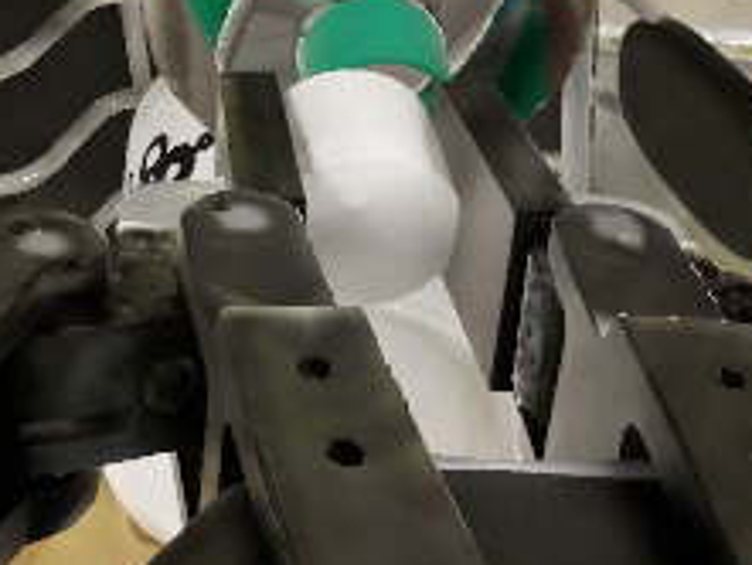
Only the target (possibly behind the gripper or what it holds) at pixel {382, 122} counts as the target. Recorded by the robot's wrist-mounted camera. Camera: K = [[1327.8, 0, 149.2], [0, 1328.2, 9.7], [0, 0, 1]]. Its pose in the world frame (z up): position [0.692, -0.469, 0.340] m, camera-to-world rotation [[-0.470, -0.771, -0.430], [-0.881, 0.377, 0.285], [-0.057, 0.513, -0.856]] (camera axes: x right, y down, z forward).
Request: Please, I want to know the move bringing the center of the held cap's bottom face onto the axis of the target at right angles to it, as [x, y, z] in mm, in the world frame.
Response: [-1.2, -5.3, 0.0]
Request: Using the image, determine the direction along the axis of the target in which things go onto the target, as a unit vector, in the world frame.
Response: [0.00, 0.00, -1.00]
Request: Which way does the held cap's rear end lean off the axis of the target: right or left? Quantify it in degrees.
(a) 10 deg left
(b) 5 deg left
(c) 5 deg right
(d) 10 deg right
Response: c
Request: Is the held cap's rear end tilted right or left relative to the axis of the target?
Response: Right
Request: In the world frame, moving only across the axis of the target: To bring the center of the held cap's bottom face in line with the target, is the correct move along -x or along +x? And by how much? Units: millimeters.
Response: -x, 1.2 mm
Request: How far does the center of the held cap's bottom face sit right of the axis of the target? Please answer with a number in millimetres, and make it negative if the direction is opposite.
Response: -5.4
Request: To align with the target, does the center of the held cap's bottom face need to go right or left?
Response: Right
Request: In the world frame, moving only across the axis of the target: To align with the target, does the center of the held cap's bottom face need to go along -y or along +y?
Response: -y
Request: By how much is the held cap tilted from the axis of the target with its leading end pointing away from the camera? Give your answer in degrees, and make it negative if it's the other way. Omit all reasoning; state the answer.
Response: +1
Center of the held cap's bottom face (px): [343, 146]
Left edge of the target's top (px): [304, 132]
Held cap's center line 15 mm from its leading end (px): [361, 218]
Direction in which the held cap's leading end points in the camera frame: [-0.02, -0.49, 0.87]
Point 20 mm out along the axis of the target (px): [398, 222]
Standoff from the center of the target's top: 3.4 mm
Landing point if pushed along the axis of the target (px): [341, 130]
